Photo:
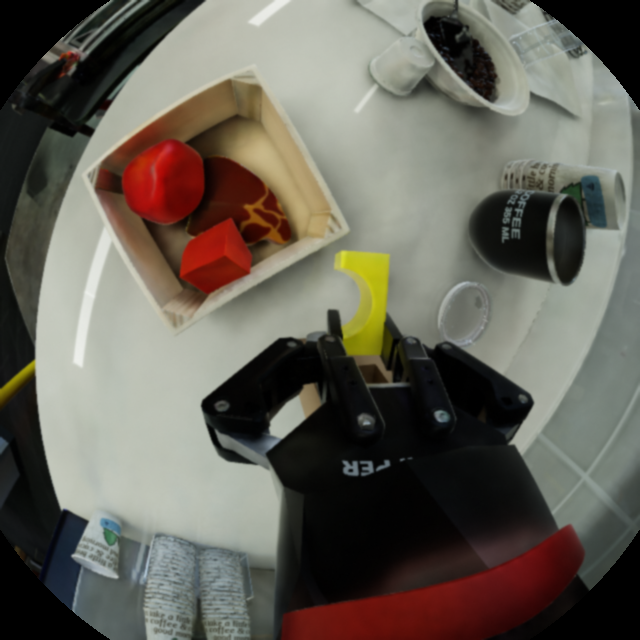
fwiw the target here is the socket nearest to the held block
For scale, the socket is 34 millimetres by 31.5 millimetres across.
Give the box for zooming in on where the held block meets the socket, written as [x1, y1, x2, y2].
[240, 220, 480, 460]
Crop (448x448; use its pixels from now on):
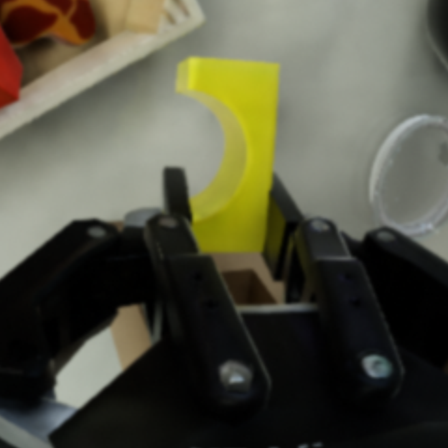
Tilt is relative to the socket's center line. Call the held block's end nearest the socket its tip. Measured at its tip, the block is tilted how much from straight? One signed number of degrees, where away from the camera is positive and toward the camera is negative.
-10°
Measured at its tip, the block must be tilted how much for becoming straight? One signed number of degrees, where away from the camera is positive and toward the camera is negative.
+10°
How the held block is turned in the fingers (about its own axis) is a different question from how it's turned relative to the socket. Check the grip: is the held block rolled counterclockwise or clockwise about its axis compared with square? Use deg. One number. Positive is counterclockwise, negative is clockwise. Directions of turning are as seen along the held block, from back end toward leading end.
2
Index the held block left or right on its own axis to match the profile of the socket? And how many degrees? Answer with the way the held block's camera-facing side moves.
right, 11 deg
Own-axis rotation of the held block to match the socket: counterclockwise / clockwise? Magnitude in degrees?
counterclockwise, 11 deg
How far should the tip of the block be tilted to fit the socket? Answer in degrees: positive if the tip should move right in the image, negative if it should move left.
-2°
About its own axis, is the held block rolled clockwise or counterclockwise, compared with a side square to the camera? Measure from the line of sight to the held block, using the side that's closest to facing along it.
counterclockwise
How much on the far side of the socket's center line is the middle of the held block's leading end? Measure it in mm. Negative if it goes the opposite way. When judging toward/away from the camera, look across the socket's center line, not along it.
-2
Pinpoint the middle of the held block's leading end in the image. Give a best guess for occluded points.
(216, 240)
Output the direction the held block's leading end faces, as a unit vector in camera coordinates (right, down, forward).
[-0.05, 0.99, 0.15]
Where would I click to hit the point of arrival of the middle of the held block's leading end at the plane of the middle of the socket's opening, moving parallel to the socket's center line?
(210, 294)
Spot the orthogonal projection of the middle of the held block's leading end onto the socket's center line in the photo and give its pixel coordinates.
(240, 240)
